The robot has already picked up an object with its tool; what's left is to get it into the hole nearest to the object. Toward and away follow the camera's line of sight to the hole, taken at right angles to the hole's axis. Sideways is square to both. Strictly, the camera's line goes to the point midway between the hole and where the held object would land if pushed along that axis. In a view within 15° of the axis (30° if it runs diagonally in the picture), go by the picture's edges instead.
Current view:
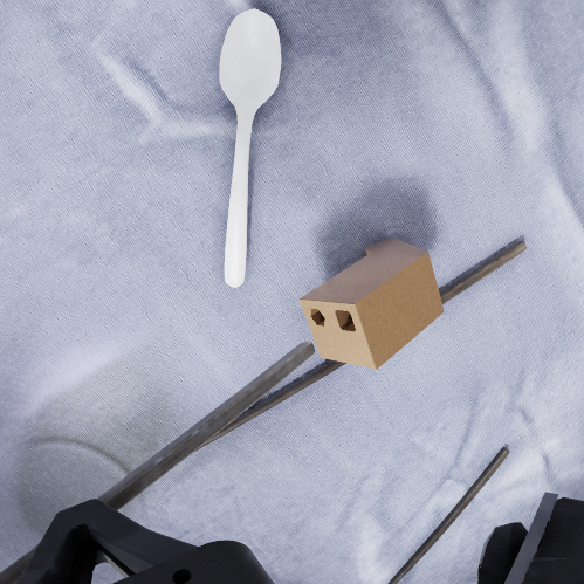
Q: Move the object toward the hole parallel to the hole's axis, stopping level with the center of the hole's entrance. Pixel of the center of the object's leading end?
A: (352, 316)
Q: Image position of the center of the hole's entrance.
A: (345, 320)
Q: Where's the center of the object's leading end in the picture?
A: (310, 346)
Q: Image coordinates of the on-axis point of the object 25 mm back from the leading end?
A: (273, 375)
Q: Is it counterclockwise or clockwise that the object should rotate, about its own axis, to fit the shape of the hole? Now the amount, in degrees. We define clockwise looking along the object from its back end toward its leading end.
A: Hard to tell from this view: somewhere between 35.0 degrees clockwise and 2.0 degrees counterclockwise. I'd look again from closer, or from another side.
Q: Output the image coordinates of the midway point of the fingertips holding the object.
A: (82, 516)
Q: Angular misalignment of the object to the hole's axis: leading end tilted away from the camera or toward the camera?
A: away
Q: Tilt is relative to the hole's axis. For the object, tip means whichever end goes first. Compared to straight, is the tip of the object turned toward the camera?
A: No
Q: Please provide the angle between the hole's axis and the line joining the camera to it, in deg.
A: 55.1 degrees
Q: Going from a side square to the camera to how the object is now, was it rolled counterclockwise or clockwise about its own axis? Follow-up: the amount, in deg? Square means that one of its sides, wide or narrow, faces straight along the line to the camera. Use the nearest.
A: Unclear from this view: somewhere between 37.0 degrees clockwise and 0.0 degrees. I'd look again from closer, or from another side.
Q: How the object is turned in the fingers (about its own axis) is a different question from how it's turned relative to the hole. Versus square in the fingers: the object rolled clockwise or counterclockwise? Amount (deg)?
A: Can't tell exactly from this view: somewhere between 4.0 degrees clockwise and 33.0 degrees counterclockwise. A closer look or another angle would help.
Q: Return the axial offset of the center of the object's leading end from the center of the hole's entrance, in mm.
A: 26.9 mm
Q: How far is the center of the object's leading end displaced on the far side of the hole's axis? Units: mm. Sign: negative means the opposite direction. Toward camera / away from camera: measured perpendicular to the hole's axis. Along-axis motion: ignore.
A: -6.6
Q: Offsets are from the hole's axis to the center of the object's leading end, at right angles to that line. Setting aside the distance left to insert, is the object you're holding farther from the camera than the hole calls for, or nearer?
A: Nearer
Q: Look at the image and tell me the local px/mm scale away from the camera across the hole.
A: 1.2
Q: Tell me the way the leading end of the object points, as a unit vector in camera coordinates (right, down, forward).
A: [0.59, -0.40, 0.70]
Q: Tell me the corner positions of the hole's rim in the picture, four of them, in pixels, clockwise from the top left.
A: (333, 309), (349, 311), (356, 332), (340, 329)
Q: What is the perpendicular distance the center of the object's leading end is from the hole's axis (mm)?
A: 6.6 mm
